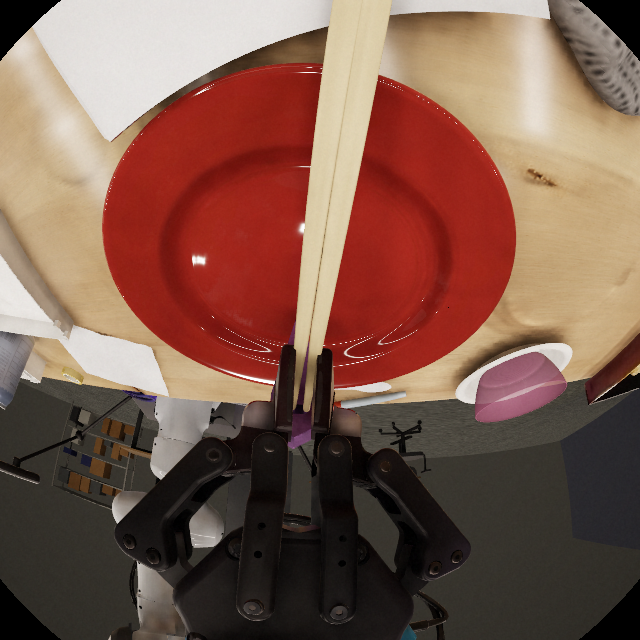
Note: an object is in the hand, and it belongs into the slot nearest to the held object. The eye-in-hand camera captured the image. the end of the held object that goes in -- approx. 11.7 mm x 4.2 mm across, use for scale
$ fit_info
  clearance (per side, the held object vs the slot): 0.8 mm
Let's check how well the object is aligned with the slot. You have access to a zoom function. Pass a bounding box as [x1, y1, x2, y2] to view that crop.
[250, 350, 350, 450]
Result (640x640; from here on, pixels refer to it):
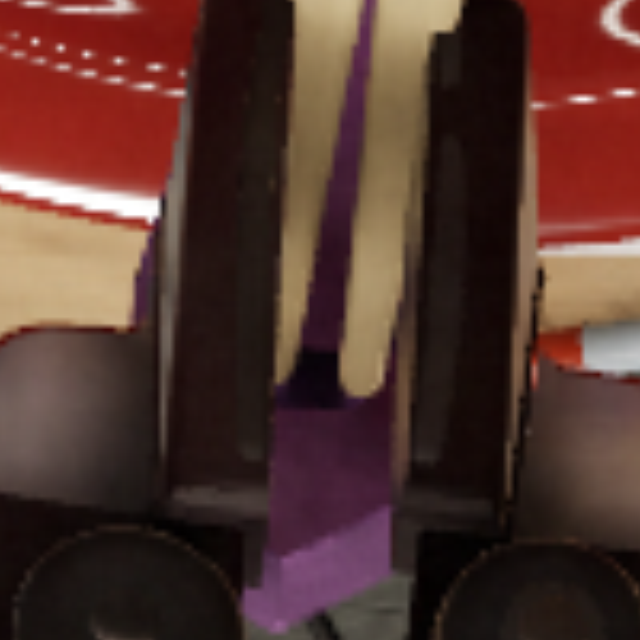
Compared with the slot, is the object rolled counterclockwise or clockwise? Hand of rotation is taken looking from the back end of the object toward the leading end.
clockwise
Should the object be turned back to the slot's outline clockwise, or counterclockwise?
counterclockwise
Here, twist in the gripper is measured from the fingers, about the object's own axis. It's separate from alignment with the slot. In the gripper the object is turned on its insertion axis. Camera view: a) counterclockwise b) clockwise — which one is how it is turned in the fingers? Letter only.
b
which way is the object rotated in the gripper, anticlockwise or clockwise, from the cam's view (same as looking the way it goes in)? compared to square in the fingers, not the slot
clockwise
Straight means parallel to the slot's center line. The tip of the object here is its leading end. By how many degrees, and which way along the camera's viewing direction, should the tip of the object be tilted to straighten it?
10° away from the camera
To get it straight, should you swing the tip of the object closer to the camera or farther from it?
farther
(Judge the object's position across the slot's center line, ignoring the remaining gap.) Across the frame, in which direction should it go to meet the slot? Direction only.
left
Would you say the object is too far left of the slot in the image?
No
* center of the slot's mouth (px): [291, 377]
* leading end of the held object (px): [317, 370]
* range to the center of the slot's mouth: 16.6 cm
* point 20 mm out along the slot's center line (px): [300, 299]
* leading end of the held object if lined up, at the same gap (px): [292, 362]
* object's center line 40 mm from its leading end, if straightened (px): [345, 184]
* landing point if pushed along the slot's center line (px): [315, 384]
